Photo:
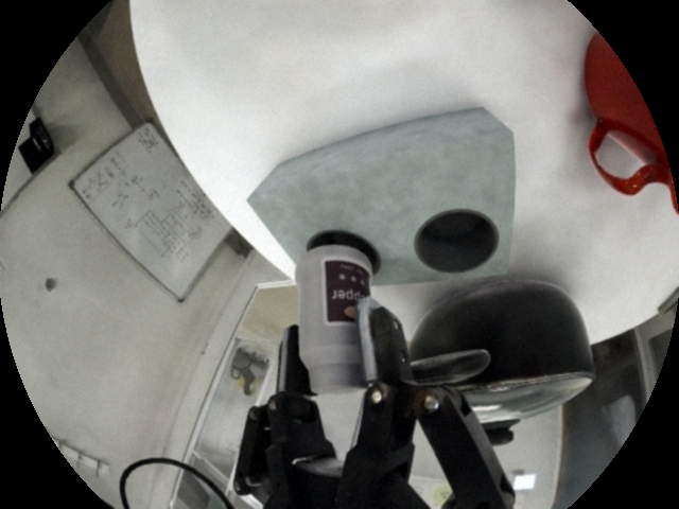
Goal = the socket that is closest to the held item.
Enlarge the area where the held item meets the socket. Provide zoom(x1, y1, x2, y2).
zoom(170, 120, 500, 450)
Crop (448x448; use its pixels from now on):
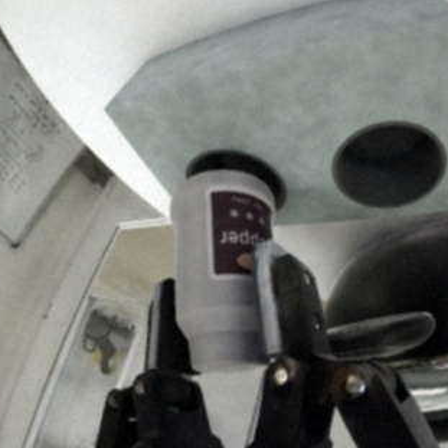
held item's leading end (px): (222, 204)
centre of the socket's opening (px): (235, 188)
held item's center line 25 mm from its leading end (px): (223, 254)
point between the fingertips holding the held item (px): (222, 266)
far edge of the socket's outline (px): (226, 214)
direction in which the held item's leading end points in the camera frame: [-0.04, -0.75, 0.66]
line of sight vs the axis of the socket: 51 degrees

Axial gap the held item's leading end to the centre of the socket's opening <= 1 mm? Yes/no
no
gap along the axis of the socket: 15.9 mm
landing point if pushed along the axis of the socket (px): (230, 177)

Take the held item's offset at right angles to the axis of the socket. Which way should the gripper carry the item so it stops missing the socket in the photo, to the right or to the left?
It should carry it to the right.

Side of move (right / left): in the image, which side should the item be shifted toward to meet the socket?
Right

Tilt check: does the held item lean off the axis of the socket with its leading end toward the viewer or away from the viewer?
away

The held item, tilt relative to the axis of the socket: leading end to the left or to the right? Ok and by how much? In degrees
left, 16 degrees

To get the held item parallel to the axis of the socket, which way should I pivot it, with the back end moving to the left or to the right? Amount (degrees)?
left, 16 degrees

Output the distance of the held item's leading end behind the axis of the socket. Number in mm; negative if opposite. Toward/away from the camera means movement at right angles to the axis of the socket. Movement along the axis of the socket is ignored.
-6.7

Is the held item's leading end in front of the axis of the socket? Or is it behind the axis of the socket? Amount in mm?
in front, 6.7 mm
